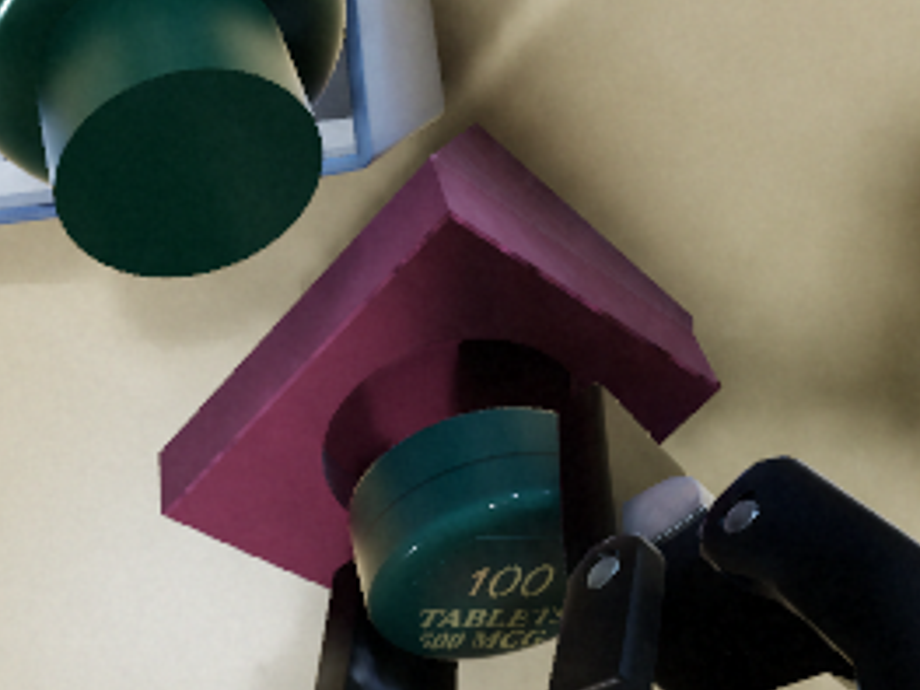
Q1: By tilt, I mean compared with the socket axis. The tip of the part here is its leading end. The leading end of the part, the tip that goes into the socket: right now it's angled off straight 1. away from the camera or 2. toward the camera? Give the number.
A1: 2
